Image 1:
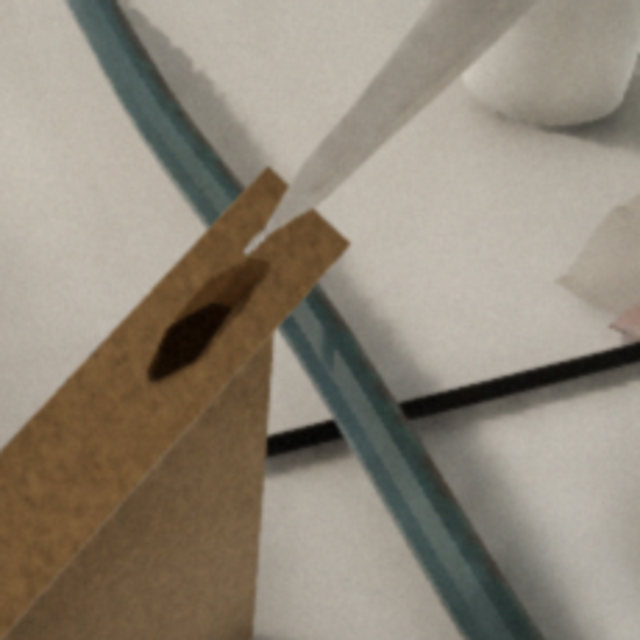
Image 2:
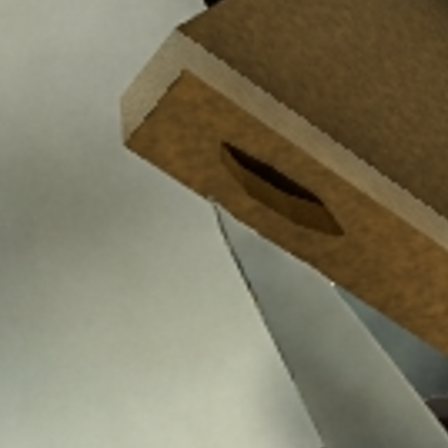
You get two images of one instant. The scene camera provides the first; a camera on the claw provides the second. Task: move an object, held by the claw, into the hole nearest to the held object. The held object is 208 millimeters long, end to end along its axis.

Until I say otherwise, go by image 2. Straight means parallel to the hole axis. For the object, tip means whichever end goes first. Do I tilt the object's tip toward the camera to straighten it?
No.

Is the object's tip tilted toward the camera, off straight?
Yes.

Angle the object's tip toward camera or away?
away

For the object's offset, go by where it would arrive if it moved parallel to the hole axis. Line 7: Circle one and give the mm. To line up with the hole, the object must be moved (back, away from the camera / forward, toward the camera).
Back, away from the camera, 2.4 mm

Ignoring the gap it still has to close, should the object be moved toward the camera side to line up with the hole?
No

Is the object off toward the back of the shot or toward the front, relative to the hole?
Toward the front

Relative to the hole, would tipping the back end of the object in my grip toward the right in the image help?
No

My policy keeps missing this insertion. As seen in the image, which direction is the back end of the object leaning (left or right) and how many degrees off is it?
Right, 4.4 degrees

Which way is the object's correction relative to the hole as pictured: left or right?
Right

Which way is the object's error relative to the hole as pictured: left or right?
Left
